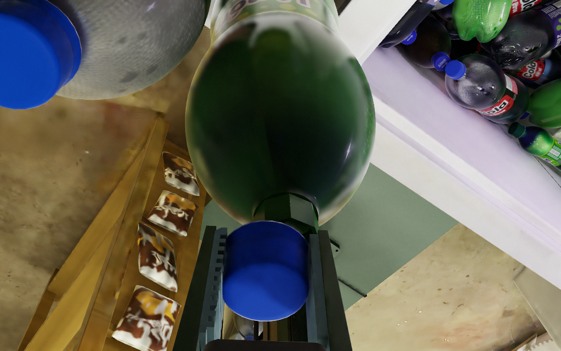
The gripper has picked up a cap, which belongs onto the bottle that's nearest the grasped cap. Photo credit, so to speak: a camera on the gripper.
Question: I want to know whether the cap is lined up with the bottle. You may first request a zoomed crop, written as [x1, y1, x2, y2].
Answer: [180, 180, 350, 350]
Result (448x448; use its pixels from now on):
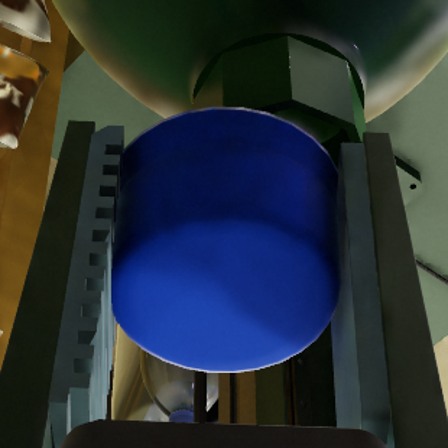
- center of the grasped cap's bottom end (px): (225, 197)
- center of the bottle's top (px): (282, 172)
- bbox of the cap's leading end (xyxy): [109, 106, 341, 280]
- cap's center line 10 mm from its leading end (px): (224, 250)
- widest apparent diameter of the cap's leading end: 233 px
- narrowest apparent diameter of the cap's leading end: 173 px
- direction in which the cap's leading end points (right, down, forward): [-0.01, -0.56, 0.83]
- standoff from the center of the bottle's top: 5.9 mm
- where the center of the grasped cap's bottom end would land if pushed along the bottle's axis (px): (225, 169)
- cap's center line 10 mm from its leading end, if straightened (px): (225, 249)
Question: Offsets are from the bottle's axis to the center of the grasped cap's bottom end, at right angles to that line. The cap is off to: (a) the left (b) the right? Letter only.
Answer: a
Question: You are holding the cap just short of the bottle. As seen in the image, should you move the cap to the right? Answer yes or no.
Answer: Yes
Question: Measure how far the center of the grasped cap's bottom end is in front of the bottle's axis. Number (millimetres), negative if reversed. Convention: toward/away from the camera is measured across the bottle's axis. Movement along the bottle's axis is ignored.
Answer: 0.9
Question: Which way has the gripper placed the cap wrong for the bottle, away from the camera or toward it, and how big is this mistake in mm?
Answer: Toward the camera, 0.9 mm.
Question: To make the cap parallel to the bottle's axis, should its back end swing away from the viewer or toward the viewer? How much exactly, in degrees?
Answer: 1° toward
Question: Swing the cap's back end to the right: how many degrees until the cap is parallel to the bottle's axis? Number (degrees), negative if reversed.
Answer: 1
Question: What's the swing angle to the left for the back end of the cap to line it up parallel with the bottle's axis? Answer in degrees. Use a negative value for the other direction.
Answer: -1
